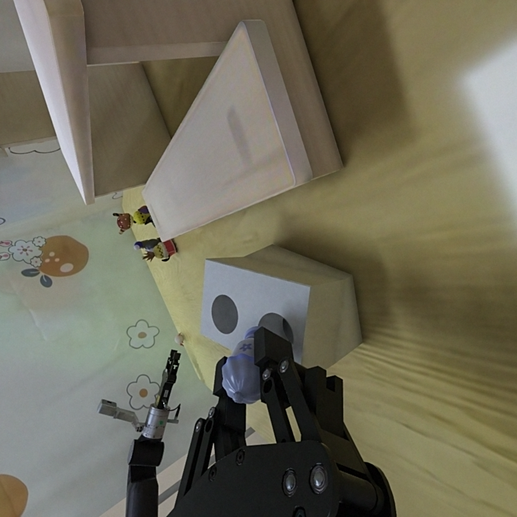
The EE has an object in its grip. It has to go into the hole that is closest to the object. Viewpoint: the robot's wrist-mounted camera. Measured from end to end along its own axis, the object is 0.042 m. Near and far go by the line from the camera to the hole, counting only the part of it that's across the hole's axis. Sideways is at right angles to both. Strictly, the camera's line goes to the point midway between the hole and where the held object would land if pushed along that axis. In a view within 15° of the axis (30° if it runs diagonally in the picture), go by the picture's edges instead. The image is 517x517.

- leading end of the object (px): [261, 341]
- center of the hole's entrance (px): [274, 335]
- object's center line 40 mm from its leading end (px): [237, 397]
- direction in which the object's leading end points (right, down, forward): [0.26, -0.35, 0.90]
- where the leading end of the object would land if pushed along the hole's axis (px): [275, 336]
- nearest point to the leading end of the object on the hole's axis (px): [261, 340]

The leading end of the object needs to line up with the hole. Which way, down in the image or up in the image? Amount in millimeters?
up, 0.4 mm

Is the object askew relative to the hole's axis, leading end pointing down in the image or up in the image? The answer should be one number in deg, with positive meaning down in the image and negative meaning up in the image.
-27

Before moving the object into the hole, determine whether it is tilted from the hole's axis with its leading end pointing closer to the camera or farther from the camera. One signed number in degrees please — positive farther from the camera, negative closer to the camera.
15

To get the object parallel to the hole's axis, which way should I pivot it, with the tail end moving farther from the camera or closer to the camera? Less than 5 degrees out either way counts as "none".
farther
